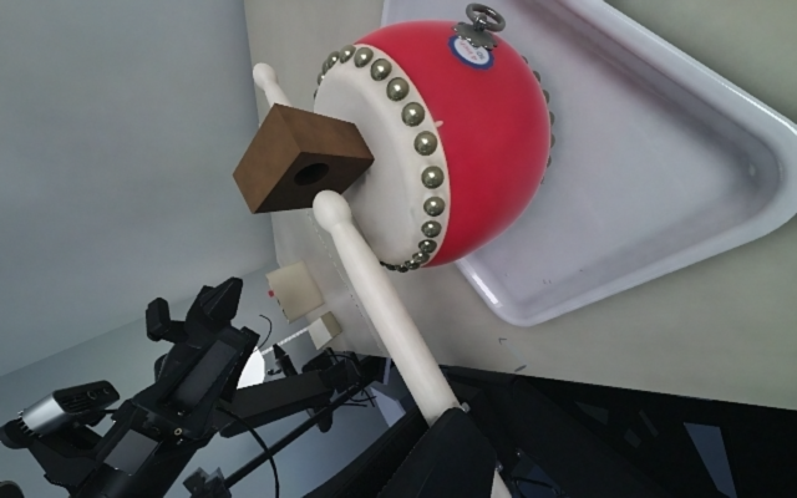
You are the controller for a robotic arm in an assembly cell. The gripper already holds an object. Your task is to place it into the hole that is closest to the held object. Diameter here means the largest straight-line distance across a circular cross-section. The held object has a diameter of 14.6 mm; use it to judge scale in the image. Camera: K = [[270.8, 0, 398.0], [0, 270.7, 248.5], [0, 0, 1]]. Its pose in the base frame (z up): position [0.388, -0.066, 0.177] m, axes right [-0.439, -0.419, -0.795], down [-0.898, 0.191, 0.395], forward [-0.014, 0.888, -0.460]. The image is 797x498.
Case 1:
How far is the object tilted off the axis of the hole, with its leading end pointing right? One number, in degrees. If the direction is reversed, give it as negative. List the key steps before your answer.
Leading end at [321, 192]
50 mm back along its center line: [379, 296]
If it were straight, that would be at [378, 297]
The difference has a component of 1.2 px right
At about 2.5 px/mm, that's 1.2 / 2.5 = 0.5 mm
Its back end leans asin(0.5 / 50) = 1° that way, so its leading end points left
Final answer: -1
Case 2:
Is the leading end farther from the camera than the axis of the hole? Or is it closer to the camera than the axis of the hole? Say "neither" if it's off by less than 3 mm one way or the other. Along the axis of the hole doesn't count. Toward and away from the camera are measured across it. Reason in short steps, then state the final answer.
Leading end at [321, 192], hole at [311, 174]
Gap along the axis ≈ 6.5 mm
Pushed straight in, it lands at [314, 179]
Its miss has a component of 5.6 px farther from the camera
Scale that way ≈ 1.12 px/mm
Offset = 5.6 / 1.12 = 5.0 mm
Final answer: Farther
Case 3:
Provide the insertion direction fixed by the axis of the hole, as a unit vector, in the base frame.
[0.99, 0.12, 0.00]
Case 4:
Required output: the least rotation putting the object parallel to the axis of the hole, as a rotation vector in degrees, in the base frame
[0, 0, -1]
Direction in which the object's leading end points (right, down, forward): [-0.49, -0.86, 0.11]
